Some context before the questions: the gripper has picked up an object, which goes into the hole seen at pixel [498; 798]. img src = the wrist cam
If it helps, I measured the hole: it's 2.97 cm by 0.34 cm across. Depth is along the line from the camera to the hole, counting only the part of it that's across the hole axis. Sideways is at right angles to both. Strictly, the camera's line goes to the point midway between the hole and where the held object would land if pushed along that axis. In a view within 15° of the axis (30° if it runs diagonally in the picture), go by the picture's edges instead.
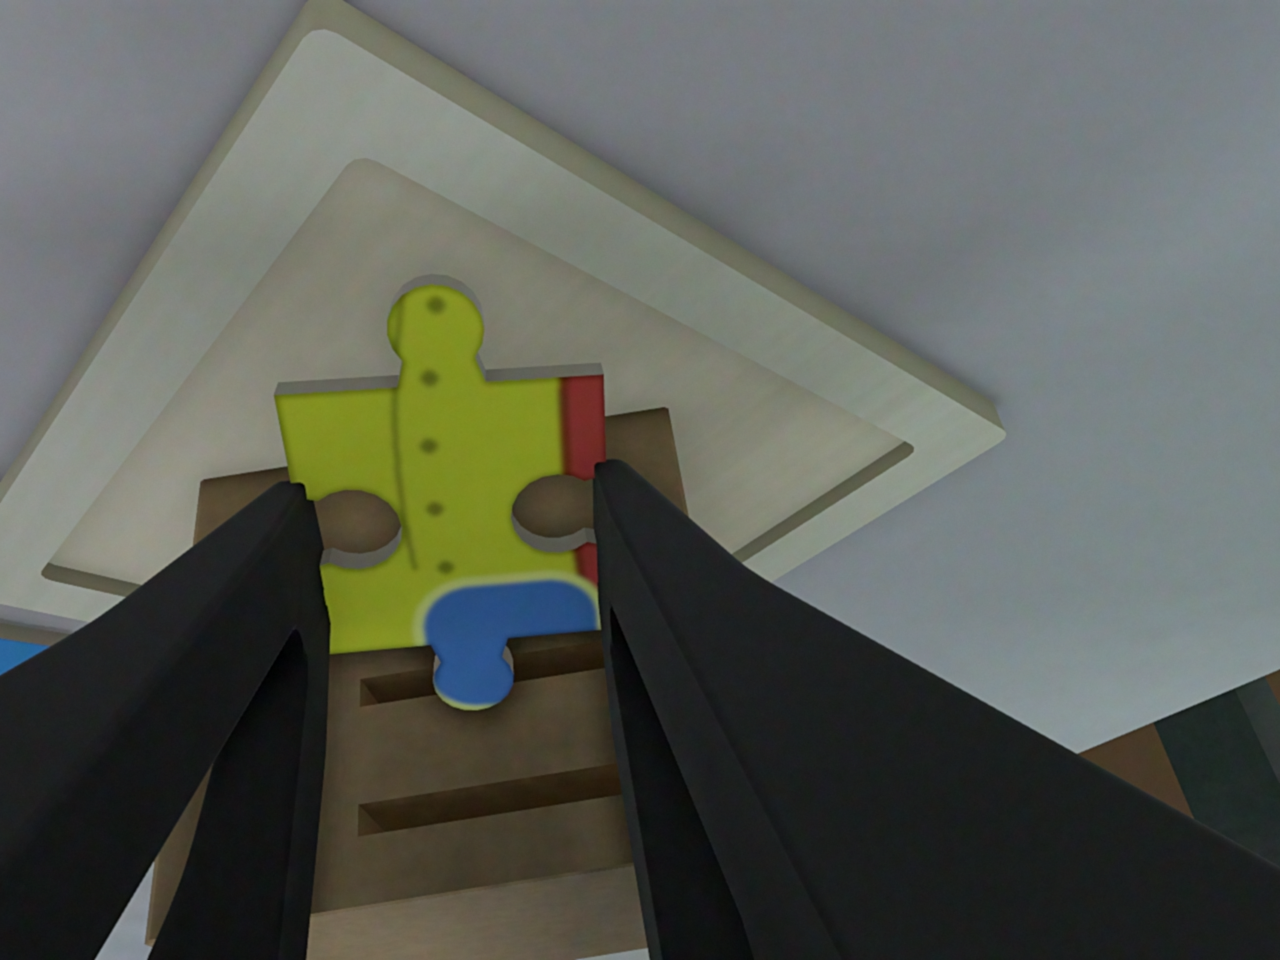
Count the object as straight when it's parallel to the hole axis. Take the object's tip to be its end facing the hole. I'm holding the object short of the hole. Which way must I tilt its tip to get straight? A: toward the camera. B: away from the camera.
B

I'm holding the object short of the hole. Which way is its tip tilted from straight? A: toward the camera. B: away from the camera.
A

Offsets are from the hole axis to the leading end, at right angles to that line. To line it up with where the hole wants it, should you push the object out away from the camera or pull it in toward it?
Pull in

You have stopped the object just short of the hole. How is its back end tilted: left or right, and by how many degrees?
Right, 17°

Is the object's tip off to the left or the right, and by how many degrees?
The left, 17°
